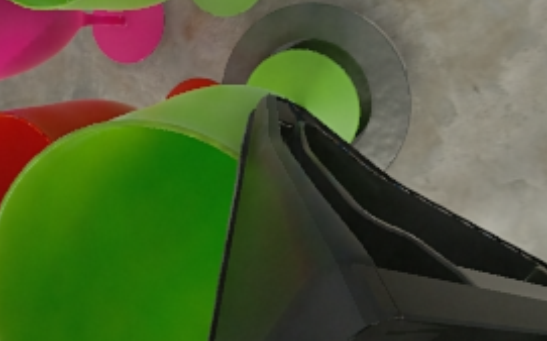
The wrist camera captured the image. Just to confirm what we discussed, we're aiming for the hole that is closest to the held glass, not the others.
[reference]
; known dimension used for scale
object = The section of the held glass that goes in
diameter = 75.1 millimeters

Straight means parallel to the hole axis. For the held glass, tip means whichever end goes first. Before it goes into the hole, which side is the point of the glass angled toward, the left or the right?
It's angled toward the left.

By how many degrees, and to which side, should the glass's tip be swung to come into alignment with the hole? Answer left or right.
4.0 degrees, right

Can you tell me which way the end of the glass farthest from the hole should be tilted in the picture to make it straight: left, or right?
Left

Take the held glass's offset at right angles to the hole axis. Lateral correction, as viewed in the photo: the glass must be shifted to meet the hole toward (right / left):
Right

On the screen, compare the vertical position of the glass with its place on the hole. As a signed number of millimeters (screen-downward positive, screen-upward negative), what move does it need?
-3.3 mm

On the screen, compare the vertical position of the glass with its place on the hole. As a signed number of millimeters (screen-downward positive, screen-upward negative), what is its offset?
+3.3 mm

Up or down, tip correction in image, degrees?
Down 4.1°

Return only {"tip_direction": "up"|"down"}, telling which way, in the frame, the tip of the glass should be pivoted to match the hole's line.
{"tip_direction": "down"}

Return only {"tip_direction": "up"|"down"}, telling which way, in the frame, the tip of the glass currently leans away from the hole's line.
{"tip_direction": "up"}
